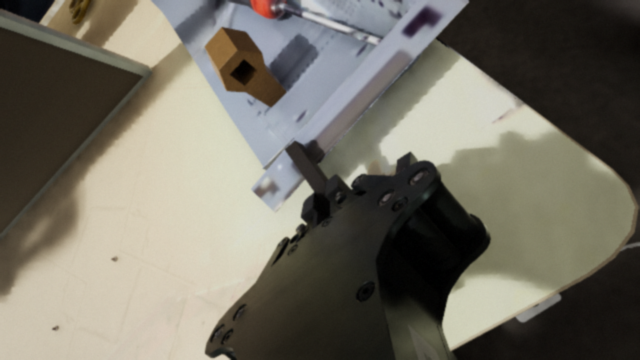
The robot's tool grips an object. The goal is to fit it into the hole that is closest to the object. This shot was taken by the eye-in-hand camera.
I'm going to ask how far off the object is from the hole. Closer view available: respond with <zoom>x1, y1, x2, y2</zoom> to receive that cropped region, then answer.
<zoom>180, 10, 390, 220</zoom>
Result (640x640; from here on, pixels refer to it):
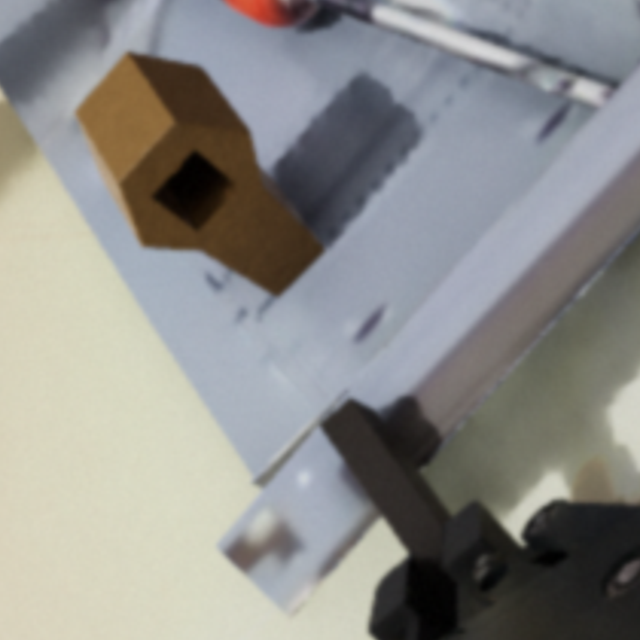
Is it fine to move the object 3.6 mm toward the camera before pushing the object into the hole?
Not yet. Swing the object's rear end 9 deg toward the camera, pivoting on its leading end. Then make that move, and push it straight in.
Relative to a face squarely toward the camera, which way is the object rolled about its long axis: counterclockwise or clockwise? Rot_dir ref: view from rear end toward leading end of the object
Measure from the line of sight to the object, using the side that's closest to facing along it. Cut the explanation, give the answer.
counterclockwise
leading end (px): [345, 415]
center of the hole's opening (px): [196, 191]
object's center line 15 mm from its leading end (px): [390, 480]
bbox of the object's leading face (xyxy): [317, 395, 372, 434]
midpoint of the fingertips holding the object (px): [462, 576]
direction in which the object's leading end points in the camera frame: [-0.54, -0.78, 0.32]
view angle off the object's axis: 63 deg
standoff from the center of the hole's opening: 65.7 mm
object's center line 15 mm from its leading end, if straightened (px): [385, 475]
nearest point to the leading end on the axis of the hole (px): [338, 405]
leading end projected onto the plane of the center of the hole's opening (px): [204, 203]
